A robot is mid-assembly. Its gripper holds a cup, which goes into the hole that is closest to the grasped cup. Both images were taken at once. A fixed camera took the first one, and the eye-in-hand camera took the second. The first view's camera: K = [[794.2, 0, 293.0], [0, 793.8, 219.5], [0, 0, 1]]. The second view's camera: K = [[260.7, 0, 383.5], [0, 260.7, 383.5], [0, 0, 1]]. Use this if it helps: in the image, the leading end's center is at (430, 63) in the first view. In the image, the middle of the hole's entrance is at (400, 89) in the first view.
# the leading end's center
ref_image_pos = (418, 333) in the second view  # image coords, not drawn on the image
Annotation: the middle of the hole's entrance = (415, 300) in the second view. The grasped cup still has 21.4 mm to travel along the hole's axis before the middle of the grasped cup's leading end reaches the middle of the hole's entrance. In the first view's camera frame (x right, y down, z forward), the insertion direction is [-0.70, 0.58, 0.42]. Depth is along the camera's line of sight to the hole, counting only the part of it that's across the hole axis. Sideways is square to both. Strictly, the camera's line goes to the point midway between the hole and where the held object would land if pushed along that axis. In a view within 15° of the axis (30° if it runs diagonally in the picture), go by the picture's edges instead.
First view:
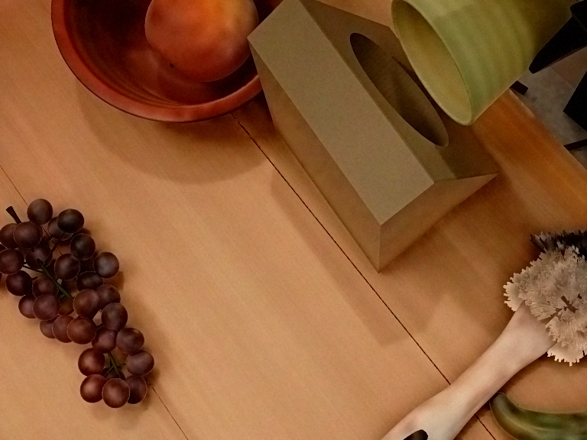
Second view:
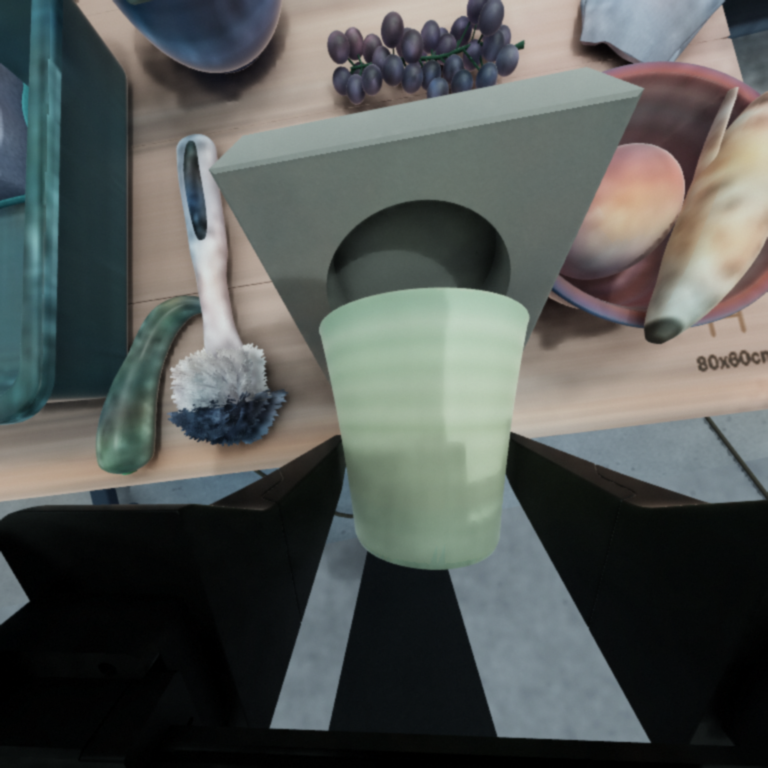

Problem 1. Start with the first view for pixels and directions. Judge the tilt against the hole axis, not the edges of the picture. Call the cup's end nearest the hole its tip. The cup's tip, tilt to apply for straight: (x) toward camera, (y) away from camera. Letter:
y
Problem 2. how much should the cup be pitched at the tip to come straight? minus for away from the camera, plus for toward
-26°
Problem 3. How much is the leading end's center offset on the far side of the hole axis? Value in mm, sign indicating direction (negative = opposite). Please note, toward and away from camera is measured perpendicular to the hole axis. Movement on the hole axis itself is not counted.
-0.5
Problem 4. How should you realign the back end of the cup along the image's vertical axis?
Tilt it up
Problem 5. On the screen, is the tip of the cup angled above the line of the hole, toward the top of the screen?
Yes
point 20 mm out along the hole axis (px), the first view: (428, 64)
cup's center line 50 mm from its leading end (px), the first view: (508, 14)
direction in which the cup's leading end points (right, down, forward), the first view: [-0.85, 0.53, -0.02]
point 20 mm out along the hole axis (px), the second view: (418, 331)
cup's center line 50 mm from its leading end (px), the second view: (422, 457)
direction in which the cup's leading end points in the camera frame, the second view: [-0.01, -0.99, 0.12]
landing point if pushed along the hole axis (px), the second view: (415, 299)
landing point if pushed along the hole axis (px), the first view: (400, 88)
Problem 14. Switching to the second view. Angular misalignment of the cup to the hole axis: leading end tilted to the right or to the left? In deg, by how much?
right, 3 degrees
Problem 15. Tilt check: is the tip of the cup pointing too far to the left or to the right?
right
